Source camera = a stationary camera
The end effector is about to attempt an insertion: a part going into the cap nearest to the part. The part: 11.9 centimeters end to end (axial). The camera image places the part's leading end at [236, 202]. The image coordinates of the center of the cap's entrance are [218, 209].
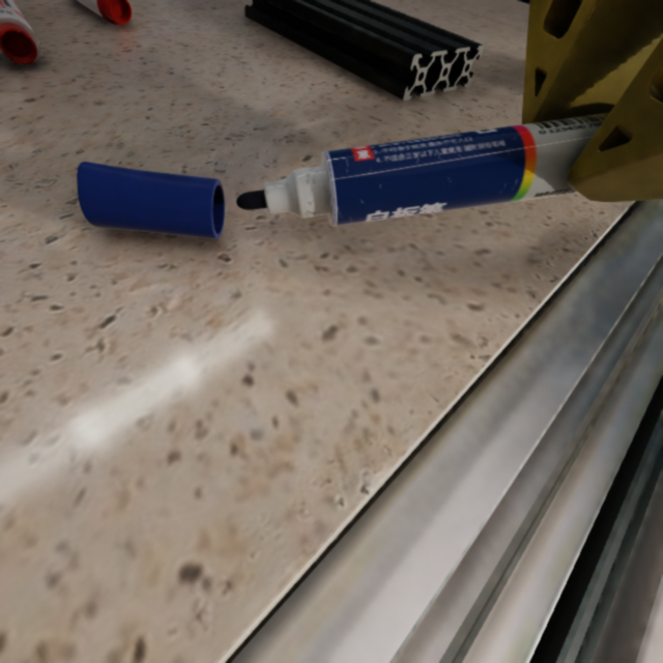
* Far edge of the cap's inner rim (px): [223, 210]
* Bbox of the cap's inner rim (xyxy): [212, 185, 223, 233]
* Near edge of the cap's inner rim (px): [212, 209]
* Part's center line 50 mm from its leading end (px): [423, 177]
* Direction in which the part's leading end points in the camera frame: [-0.99, 0.16, -0.07]
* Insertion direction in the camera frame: [-0.99, -0.08, -0.08]
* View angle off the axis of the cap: 77°
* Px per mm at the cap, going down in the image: 3.9
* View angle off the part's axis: 83°
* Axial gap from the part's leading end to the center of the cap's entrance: 5.3 mm
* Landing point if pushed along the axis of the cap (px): [215, 200]
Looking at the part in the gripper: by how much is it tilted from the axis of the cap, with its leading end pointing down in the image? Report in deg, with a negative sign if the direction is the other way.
+13
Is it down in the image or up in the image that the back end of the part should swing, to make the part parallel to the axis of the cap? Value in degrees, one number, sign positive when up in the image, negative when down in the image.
-13
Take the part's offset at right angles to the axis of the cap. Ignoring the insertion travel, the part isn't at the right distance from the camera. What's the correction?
Move it farther from the camera.
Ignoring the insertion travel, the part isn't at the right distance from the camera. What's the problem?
It's too close to the camera.
